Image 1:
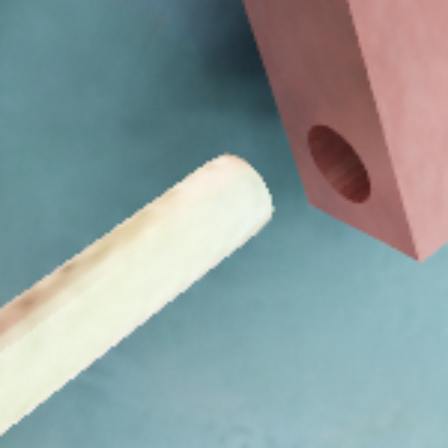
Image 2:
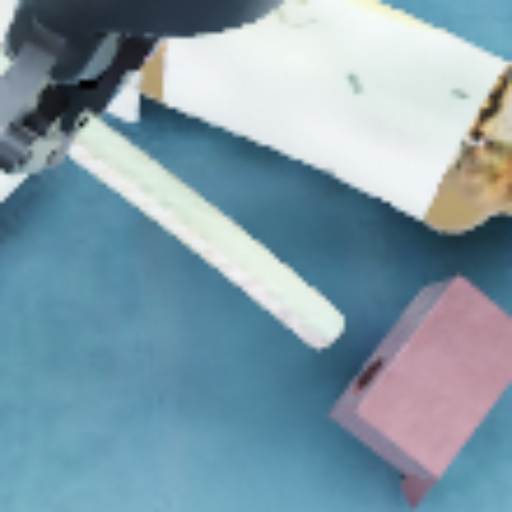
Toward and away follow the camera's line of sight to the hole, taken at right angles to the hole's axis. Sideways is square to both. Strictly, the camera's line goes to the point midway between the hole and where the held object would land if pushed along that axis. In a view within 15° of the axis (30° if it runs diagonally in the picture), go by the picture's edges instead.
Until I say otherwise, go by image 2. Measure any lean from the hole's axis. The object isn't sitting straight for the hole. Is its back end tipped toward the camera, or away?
Toward
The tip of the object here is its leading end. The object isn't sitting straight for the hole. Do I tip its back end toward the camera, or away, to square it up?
Away
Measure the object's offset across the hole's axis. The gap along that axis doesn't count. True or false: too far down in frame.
False
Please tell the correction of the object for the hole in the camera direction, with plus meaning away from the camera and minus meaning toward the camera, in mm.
-5.2 mm
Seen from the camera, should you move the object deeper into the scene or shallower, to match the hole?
Shallower
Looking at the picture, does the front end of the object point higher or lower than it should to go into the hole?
lower
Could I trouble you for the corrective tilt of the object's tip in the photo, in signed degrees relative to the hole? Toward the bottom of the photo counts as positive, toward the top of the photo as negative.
-4°
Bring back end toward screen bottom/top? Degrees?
Toward screen bottom, 4°
